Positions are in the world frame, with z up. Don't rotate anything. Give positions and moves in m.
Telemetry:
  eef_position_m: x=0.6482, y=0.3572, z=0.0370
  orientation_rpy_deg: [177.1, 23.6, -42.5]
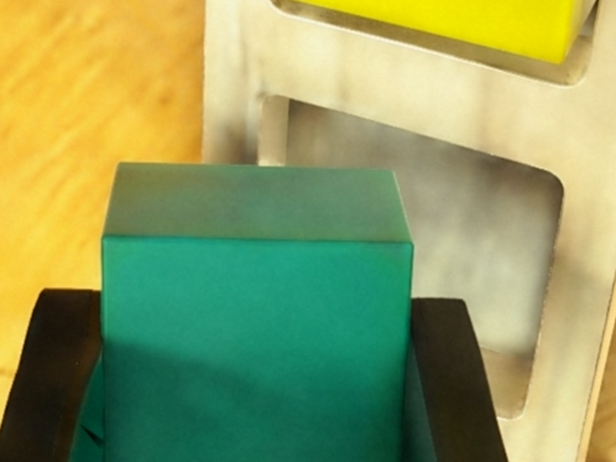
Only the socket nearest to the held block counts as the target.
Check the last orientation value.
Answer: [177.1, 23.6, -42.5]
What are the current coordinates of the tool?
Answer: x=0.6482, y=0.3572, z=0.0370
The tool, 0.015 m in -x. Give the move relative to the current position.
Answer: x=-0.0150, y=0.0000, z=0.0000
